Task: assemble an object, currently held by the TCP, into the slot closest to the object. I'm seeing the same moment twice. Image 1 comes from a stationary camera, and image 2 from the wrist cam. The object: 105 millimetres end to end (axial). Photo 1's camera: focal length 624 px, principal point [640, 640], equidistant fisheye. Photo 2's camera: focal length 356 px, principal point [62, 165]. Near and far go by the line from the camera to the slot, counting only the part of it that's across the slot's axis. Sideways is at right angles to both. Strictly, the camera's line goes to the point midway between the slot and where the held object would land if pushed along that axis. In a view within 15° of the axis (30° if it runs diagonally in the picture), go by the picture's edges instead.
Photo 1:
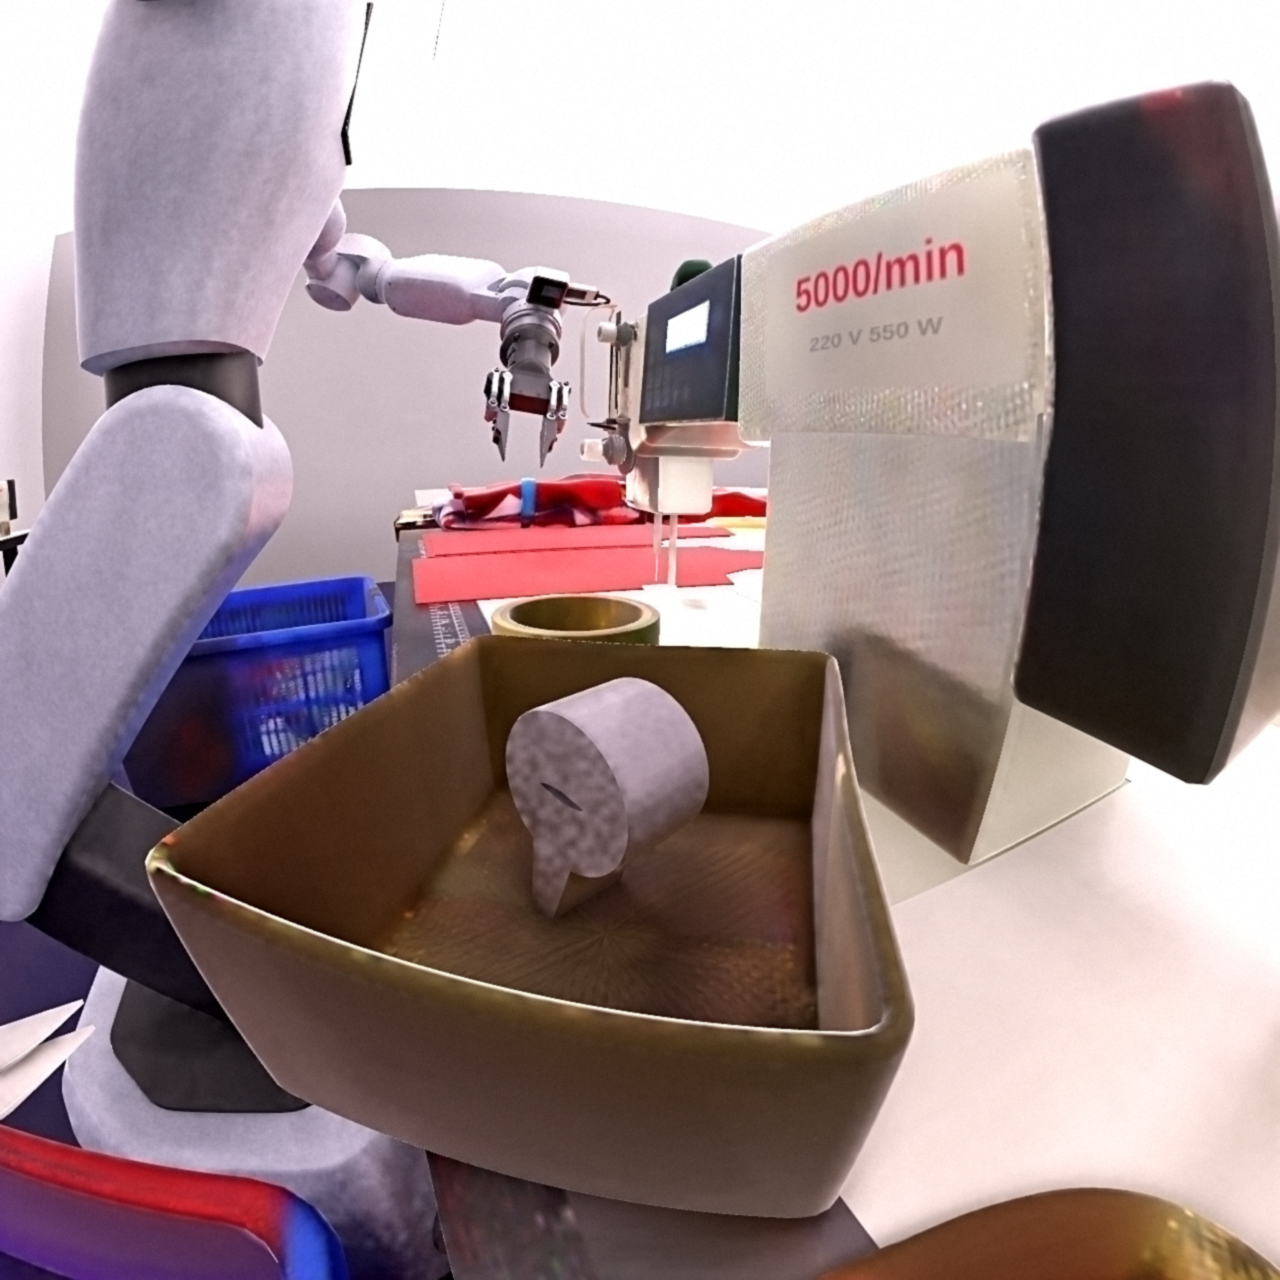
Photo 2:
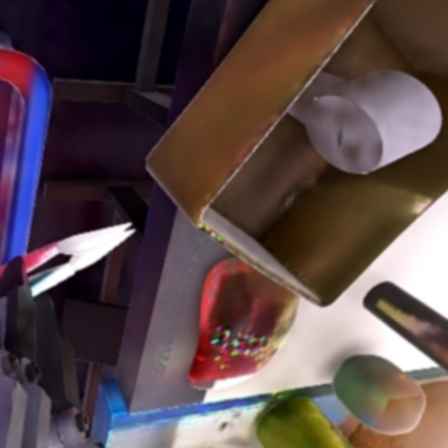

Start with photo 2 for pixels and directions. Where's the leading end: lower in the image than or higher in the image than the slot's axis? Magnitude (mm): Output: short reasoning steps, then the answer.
Leading end at [133, 226], slot at [339, 135]
Gap along the axis ≈ 105.3 mm
Pushed straight in, it lands at [333, 131]
Its miss has a component of 5.7 px up in the image
Scale that way ≈ 2.23 px/mm
Offset = 5.7 / 2.23 = 2.6 mm
=> Higher, 2.6 mm

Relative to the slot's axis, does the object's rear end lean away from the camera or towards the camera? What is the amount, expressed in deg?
Away, 10°

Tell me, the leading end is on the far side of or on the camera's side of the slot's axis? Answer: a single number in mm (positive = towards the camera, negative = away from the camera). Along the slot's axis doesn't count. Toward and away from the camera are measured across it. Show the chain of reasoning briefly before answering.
Photo 2: leading end at [133, 226], slot at [339, 135]
Photo 1: leading end at [88, 1013], slot at [561, 796]
Let g be the gap along the axis, d the offset away from photo 2's camera, and s the offset downward in photo 2
s ≈ -2.6 mm
In photo 2 it looks 85.5 mm out along the axis: 0.8 g + 0.6 d = 85.5
In photo 1 it looks 2.5 mm across the axis (down is positive): 1.0 d - 0.01 s = 2.5
Solving: g = 105.0 mm, d = 2.5 mm
=> -2.5
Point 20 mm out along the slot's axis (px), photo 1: [487, 831]
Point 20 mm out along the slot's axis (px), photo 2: [301, 153]
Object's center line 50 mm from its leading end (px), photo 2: [40, 271]
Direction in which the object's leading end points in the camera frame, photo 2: [0.87, -0.46, -0.15]
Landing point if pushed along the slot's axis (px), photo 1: [560, 809]
